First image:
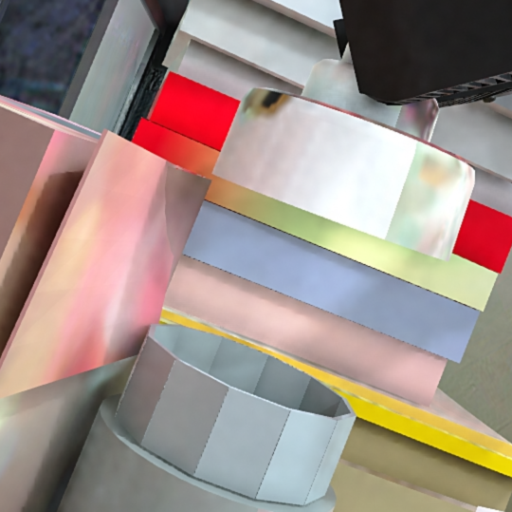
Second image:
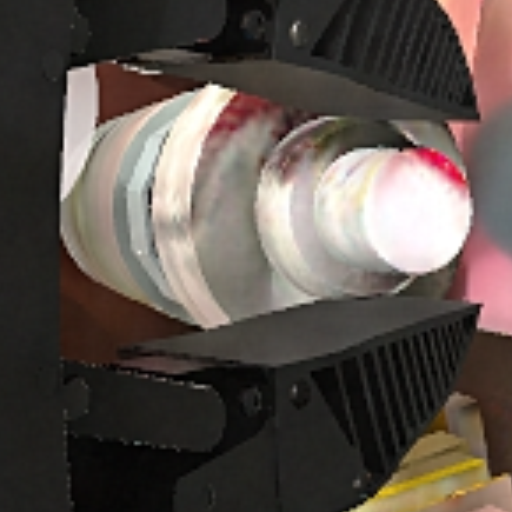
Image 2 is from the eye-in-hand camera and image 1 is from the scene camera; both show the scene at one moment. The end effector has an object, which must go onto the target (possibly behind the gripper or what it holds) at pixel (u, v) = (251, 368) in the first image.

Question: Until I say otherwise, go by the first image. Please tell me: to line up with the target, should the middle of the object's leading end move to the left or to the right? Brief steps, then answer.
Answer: Leading end at (329, 216), target at (251, 368)
Gap along the axis ≈ 41.4 mm
Pushed straight on, it lands at (265, 374)
Its miss has a component of 14.7 px to the right
Scale that way ≈ 4.11 px/mm
Offset = 14.7 / 4.11 = 3.6 mm
Answer: left
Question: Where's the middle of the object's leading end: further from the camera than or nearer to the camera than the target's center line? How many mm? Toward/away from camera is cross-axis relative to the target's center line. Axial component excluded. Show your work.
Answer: The first image: leading end at (329, 216), target at (251, 368)
The second image: leading end at (293, 207), target at (249, 208)
Let g be the gap along the axis, d the offset away from the first image's camera, and s the offset to the right in the first image
s ≈ 3.6 mm
In the first image it looks 40.5 mm out along the axis: 0.98 g + 0.19 d = 40.5
In the second image it looks -0.5 mm across the axis (down is positive): 1.0 d - 0.01 s = -0.5
Solving: g = 41.4 mm, d = -0.5 mm
Answer: 0.5 mm nearer
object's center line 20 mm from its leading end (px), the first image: (357, 140)
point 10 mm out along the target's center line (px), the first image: (267, 330)
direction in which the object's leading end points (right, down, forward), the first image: [-0.35, 0.94, -0.04]
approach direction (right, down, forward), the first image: [-0.38, 0.92, -0.04]
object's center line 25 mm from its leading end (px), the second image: (342, 208)
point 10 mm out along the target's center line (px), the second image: (262, 208)
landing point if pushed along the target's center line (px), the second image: (236, 205)
